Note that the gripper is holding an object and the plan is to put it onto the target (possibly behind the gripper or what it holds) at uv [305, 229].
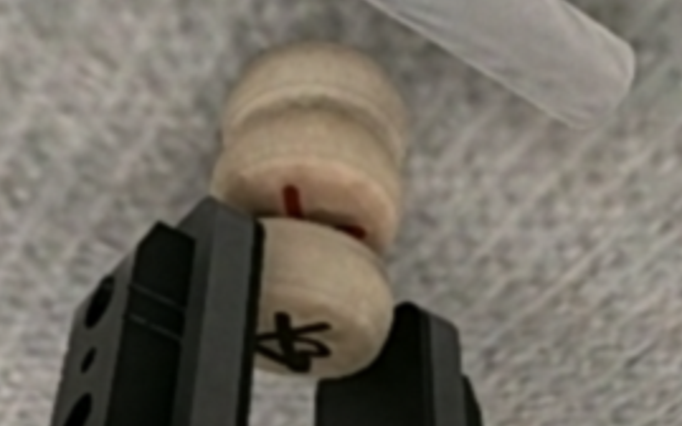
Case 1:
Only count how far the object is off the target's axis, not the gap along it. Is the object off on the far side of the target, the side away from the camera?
Yes
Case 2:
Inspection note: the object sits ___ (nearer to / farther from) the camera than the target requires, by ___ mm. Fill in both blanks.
Farther from, 3.1 mm
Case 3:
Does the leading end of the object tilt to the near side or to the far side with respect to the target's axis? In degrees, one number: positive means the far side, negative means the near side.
-11
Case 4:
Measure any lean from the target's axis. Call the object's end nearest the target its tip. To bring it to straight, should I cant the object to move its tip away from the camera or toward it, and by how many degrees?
Tip away from the camera, 11°
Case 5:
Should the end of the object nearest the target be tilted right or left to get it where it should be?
left
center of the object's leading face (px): [301, 264]
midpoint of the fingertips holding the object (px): [291, 339]
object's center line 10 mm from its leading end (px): [287, 332]
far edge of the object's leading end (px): [300, 307]
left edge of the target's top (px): [213, 223]
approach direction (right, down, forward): [0.00, -0.77, 0.64]
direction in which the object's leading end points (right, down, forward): [0.14, -0.87, 0.48]
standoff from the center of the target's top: 3.2 mm
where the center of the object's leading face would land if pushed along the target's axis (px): [302, 245]
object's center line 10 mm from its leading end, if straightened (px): [297, 324]
